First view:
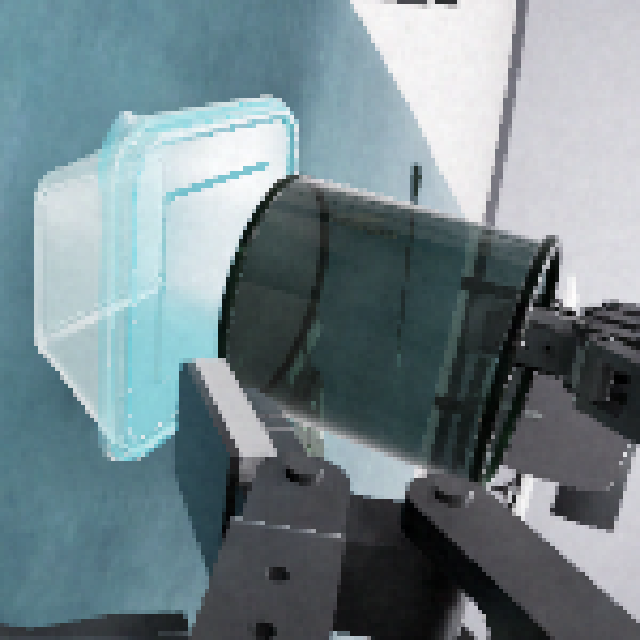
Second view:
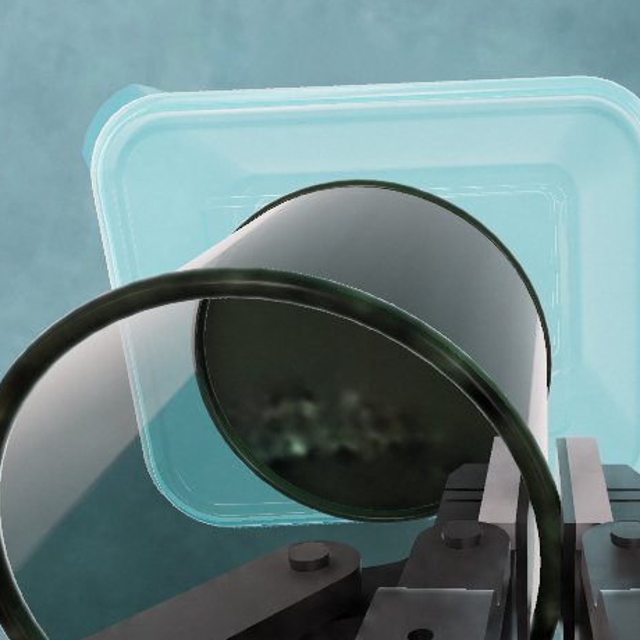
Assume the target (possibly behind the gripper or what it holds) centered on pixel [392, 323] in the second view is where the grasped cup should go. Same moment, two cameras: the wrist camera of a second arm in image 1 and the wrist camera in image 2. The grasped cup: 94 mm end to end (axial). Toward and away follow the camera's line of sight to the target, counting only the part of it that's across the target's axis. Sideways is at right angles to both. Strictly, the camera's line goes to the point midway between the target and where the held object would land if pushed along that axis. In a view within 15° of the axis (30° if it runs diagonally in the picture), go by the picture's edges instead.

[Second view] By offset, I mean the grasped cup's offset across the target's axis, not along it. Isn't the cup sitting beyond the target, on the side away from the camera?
Yes

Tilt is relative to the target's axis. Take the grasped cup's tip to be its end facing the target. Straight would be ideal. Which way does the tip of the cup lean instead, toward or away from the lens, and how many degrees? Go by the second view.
Toward the lens, 4.5°

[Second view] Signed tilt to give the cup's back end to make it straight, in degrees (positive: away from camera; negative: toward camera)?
-4.5°
